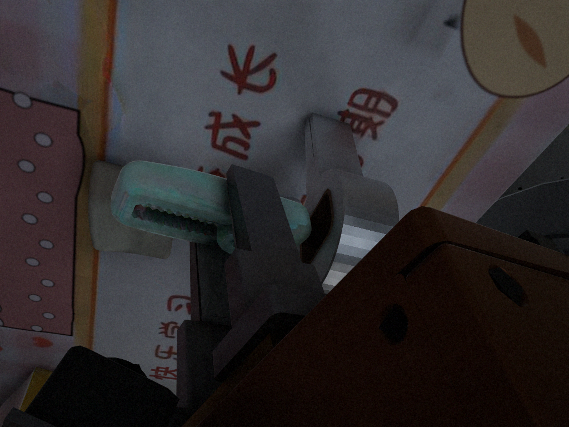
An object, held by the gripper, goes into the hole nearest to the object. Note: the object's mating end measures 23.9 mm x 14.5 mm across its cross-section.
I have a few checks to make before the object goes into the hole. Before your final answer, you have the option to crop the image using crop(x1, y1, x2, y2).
crop(80, 70, 420, 410)
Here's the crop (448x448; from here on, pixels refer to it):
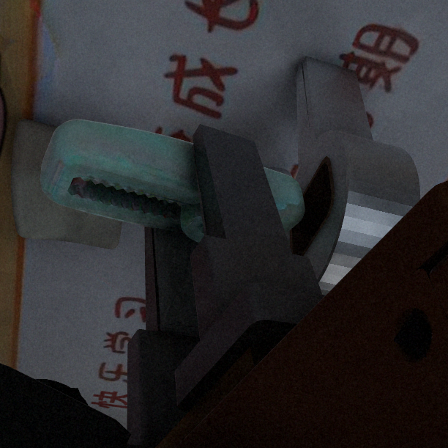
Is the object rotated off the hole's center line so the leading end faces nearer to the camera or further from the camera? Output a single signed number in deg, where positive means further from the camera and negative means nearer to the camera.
13
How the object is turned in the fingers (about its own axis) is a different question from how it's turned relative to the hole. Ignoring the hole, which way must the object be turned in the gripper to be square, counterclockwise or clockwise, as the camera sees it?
It must be turned counterclockwise in the gripper.
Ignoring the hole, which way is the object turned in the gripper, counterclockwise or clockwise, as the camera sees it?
It's turned clockwise in the gripper.
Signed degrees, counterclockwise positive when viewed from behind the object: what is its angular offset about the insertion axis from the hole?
-7
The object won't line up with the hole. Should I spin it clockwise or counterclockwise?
Spin it 7° counterclockwise.
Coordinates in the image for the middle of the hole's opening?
[310, 212]
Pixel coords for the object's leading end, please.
[291, 215]
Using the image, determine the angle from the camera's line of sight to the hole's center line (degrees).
71
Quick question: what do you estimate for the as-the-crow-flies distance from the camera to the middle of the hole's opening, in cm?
17.4 cm
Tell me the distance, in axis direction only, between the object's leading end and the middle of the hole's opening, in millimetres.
5.5
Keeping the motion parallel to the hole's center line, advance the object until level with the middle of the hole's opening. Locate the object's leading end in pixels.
[308, 219]
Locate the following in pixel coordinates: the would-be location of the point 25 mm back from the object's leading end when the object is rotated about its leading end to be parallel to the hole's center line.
[209, 196]
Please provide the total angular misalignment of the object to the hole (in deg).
13
